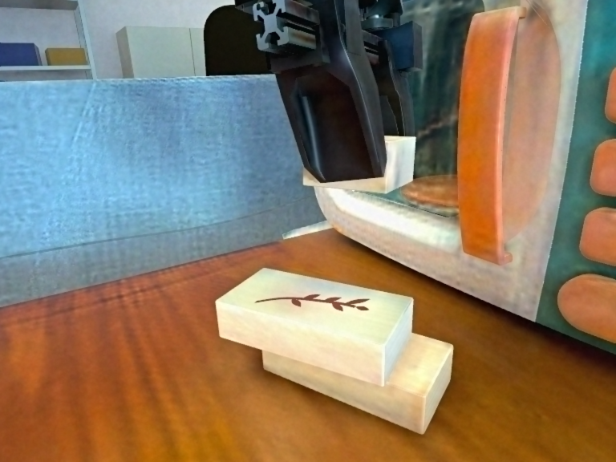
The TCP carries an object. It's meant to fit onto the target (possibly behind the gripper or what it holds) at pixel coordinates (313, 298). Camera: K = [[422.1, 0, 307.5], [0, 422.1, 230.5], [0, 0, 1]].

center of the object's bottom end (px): (359, 183)
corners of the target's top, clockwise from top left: (213, 300), (263, 266), (414, 296), (385, 345)
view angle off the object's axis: 81 degrees
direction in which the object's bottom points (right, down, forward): [0.00, 0.96, 0.28]
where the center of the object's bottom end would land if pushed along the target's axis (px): (358, 274)

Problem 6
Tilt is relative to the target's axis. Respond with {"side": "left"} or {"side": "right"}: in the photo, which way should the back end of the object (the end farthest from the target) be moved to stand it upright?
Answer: {"side": "left"}

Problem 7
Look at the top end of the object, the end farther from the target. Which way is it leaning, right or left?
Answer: Right

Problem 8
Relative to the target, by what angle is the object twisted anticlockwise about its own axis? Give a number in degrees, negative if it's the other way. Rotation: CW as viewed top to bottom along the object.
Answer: -2

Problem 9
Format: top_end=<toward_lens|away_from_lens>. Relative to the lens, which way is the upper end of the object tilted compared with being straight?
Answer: top_end=away_from_lens

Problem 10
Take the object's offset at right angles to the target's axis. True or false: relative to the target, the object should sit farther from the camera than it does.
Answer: False

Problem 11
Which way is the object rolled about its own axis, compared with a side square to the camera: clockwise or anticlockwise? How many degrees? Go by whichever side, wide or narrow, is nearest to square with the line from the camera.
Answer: clockwise, 23 degrees
